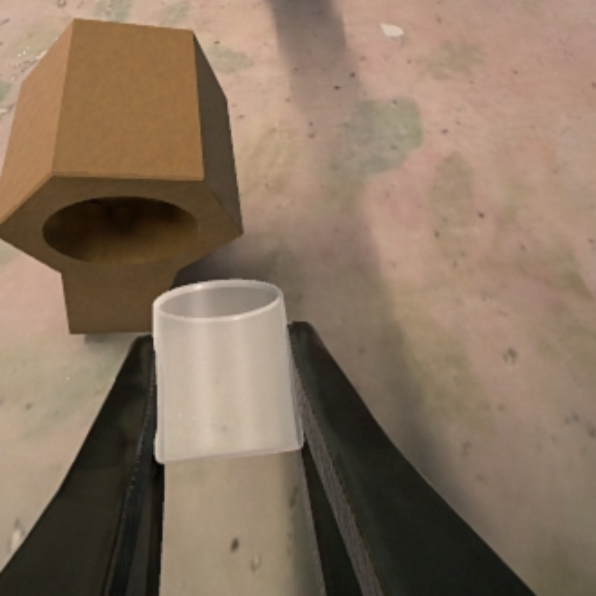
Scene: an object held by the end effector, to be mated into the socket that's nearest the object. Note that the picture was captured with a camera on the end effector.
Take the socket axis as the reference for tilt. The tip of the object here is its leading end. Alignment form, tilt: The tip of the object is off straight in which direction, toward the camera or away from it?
The tip is off straight by 2° toward the camera.
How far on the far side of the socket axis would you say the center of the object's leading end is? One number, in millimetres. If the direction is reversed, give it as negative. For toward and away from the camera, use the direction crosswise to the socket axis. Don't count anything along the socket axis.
4.1
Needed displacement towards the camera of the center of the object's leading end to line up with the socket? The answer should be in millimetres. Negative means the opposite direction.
4.1
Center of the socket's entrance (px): (123, 234)
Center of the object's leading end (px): (218, 300)
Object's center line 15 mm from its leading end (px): (224, 386)
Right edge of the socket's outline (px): (199, 230)
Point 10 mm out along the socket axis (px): (121, 283)
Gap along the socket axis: 13.2 mm
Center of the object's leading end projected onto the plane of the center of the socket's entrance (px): (213, 238)
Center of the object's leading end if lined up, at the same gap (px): (120, 300)
